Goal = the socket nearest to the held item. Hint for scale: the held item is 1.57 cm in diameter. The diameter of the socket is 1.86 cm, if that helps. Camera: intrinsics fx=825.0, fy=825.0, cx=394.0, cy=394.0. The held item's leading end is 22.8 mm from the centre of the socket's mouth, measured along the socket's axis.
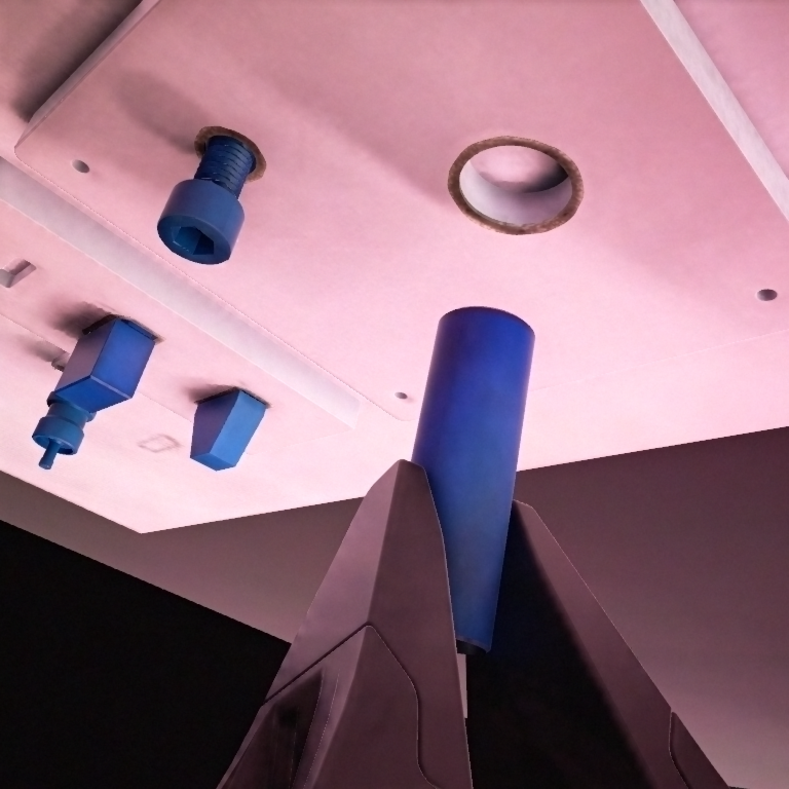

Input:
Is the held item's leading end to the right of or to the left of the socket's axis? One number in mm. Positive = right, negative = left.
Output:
-0.1
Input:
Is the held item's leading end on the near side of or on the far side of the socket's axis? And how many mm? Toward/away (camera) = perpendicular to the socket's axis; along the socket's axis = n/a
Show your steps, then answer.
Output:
Leading end at (486, 330), socket at (514, 188)
Gap along the axis ≈ 22.8 mm
Pushed straight in, it lands at (507, 222)
Its miss has a component of 34.3 px to the far side
Scale that way ≈ 4.09 px/mm
Offset = 34.3 / 4.09 = 8.4 mm
So: Far side, 8.4 mm
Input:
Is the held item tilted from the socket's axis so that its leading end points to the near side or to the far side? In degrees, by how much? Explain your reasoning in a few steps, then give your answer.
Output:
If it were straight, the held item would be seen about 56° from end-on
It's seen about 61° from end-on
Its back end leans 61 - 56 = 5° to the far side, so its leading end points to the near side
So: Near side, 5°
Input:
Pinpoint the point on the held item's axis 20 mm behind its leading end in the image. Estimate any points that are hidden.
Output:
(466, 445)
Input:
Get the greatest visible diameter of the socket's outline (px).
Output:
113 px
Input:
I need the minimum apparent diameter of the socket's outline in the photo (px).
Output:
80 px
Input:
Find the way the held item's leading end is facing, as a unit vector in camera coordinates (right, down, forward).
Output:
[0.19, -0.89, 0.40]
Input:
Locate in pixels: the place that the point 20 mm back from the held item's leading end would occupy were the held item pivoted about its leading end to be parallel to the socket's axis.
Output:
(465, 440)
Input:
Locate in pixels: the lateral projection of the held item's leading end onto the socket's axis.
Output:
(493, 300)
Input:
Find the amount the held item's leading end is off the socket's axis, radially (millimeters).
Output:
8.4 mm
